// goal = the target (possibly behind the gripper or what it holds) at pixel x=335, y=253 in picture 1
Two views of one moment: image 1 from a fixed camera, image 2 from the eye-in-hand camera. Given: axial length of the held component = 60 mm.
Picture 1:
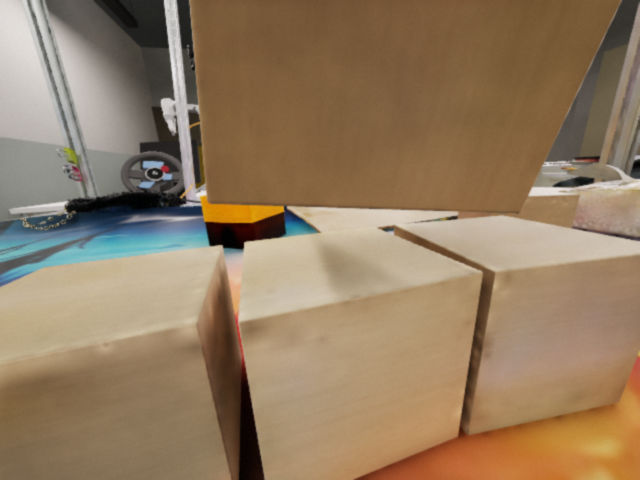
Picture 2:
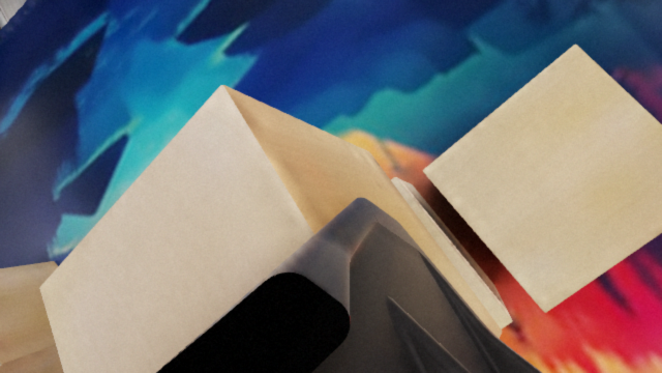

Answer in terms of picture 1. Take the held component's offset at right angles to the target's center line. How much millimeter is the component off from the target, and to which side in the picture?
2.2 mm to the right

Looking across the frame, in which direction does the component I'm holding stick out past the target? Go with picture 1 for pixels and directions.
To the right.

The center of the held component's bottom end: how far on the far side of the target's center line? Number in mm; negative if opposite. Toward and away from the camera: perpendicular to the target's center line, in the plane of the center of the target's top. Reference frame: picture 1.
-7.8

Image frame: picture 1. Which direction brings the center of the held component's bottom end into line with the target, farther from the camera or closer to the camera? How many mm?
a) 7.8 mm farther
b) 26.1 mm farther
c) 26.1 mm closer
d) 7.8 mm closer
a

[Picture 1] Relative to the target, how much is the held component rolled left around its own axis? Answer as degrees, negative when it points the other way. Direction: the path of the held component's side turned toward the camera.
1

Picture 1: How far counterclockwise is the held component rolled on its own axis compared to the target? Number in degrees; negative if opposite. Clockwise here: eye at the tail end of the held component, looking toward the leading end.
-1

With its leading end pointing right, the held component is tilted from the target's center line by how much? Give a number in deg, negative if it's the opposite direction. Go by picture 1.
-10

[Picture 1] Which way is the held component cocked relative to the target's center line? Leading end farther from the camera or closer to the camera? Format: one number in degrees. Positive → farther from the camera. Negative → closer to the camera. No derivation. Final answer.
8
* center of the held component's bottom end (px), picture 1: (340, 177)
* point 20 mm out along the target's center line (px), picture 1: (332, 192)
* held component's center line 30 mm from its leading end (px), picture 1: (360, 40)
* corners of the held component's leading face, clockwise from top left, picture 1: (233, 156), (384, 169), (520, 214), (206, 204)
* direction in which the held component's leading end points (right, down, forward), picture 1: [-0.11, 0.91, 0.41]
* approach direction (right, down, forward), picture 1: [0.05, 0.96, 0.28]
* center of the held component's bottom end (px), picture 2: (347, 293)
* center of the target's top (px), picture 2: (379, 299)
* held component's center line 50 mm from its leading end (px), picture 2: (221, 330)
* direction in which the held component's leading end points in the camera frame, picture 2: [0.47, 0.10, 0.87]
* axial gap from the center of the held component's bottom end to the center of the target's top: 24.4 mm
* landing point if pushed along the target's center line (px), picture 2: (365, 278)
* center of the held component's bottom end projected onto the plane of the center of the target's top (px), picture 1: (342, 261)

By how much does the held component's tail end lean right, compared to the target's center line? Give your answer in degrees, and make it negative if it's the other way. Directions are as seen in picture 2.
-12
